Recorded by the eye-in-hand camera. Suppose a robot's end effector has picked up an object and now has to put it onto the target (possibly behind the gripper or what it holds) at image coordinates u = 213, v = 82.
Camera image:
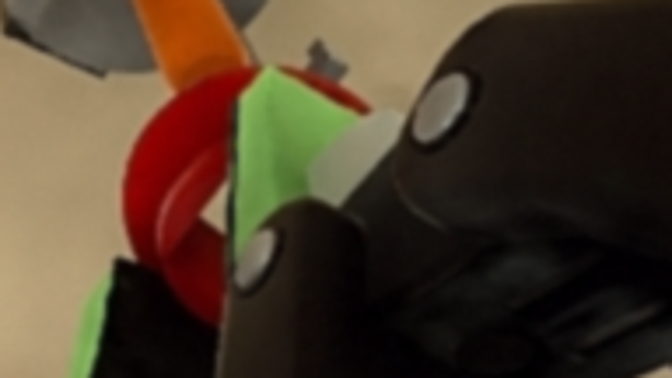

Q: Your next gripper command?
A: Tilt the object's tail end 19° to the right and 28° further from the camera, pivoting on its leading end. Shift the object 4.6 mm nearer to the camera. Then slide it straight on.
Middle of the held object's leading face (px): (271, 206)
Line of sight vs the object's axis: 24°
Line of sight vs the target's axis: 34°
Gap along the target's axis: 26.6 mm
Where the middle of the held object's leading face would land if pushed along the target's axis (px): (222, 104)
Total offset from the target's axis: 4.6 mm
